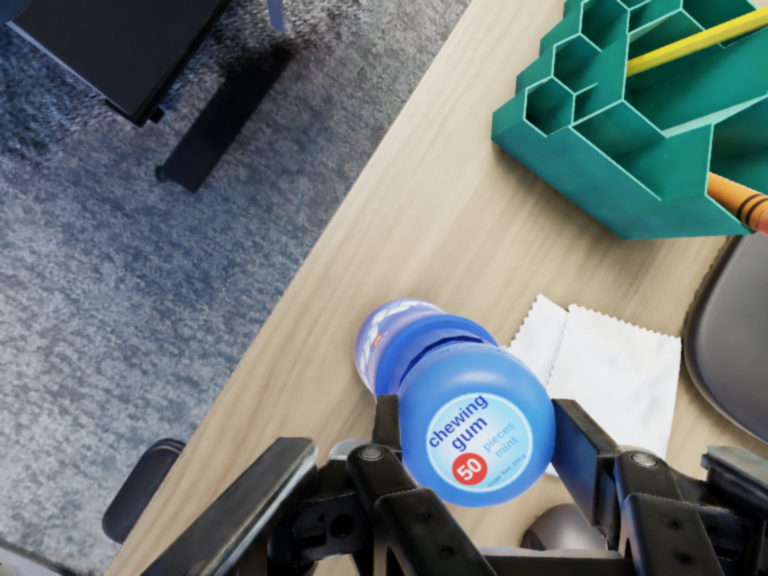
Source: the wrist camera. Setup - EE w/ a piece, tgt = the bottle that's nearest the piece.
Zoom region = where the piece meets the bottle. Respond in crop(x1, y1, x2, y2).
crop(400, 310, 650, 560)
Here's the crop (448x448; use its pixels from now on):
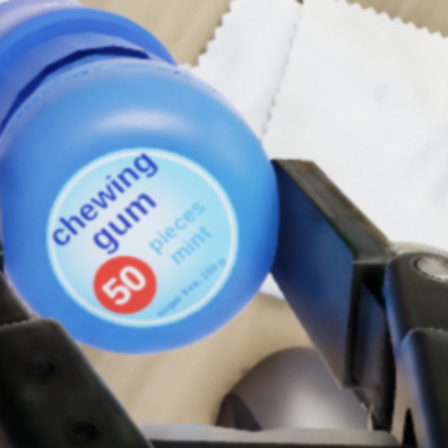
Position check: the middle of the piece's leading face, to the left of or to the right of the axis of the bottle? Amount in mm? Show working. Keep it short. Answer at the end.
Leading end at (124, 189), bottle at (107, 156)
Gap along the axis ≈ 6.6 mm
Pushed straight on, it lands at (113, 178)
Its miss has a component of 6.2 px to the right
Scale that way ≈ 4.65 px/mm
Offset = 6.2 / 4.65 = 1.3 mm
Answer: right, 1.3 mm
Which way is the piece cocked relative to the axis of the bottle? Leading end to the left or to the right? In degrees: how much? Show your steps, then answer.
Leading end at (124, 189)
20 mm back along its center line: (140, 238)
If it were straight, that would be at (164, 228)
The difference has a component of 22.9 px to the left
At about 5.42 px/mm, that's 22.9 / 5.42 = 4.2 mm
Its back end leans asin(4.2 / 20) = 12° that way, so its leading end points to the right
Answer: right, 12°
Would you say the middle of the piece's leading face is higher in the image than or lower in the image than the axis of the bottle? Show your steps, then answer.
Leading end at (124, 189), bottle at (107, 156)
Gap along the axis ≈ 6.6 mm
Pushed straight on, it lands at (113, 178)
Its miss has a component of 22.3 px toward the bottom of the picture
Scale that way ≈ 4.75 px/mm
Offset = 22.3 / 4.75 = 4.7 mm
Answer: lower
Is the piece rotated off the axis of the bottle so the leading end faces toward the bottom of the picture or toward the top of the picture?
up
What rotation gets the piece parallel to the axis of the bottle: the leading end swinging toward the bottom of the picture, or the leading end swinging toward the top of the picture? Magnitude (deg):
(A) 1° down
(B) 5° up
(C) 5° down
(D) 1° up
C
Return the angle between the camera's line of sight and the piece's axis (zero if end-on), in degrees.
25°
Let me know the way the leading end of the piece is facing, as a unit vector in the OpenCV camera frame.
[0.04, -0.16, 0.99]
